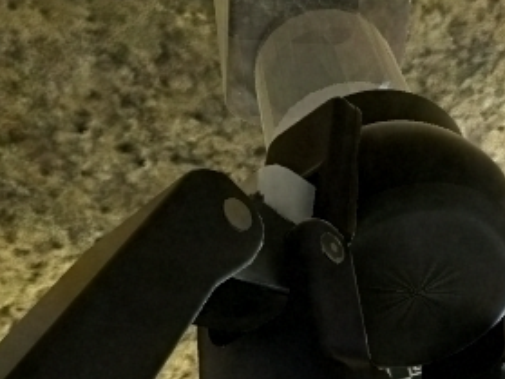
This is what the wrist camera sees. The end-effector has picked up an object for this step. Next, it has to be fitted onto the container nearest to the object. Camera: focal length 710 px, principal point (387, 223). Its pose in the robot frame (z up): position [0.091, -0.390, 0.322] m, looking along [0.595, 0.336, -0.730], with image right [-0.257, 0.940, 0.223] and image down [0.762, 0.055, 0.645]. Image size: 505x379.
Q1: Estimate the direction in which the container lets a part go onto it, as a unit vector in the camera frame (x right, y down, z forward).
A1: [-0.22, -0.65, 0.73]
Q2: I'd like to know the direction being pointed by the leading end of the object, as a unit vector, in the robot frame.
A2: [0.10, 0.04, -0.99]
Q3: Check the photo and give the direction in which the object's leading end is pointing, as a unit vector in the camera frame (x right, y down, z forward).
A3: [-0.21, -0.56, 0.80]
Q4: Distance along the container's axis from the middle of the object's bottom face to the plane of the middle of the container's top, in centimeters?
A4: 1.40 cm
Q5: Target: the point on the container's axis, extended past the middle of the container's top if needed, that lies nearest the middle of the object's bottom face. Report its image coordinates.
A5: (360, 186)
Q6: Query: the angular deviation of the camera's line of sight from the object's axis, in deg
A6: 33°
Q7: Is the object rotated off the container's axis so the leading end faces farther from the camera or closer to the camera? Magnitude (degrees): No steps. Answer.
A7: Farther, 6°
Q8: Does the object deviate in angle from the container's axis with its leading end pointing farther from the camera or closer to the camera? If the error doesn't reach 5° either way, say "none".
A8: Farther
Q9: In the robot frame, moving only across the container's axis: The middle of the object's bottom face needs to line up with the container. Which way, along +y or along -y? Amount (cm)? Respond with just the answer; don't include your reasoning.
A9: -y, 0.31 cm
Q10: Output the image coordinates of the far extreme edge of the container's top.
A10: (369, 210)
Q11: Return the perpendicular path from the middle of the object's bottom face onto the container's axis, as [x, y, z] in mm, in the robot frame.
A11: [2.3, -3.1, 0.0]
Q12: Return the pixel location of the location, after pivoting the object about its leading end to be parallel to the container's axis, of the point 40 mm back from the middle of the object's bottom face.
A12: (416, 297)
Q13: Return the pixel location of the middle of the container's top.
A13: (349, 153)
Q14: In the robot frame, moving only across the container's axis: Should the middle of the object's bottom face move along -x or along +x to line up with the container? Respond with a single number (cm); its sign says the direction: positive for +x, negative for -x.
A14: +0.23
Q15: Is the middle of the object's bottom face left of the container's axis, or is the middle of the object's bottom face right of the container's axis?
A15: Right
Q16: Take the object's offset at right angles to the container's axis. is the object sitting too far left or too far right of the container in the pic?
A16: too far right
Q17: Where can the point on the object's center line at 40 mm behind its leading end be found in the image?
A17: (413, 282)
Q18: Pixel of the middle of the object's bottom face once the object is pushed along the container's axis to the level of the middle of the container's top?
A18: (363, 146)
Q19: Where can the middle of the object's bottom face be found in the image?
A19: (374, 179)
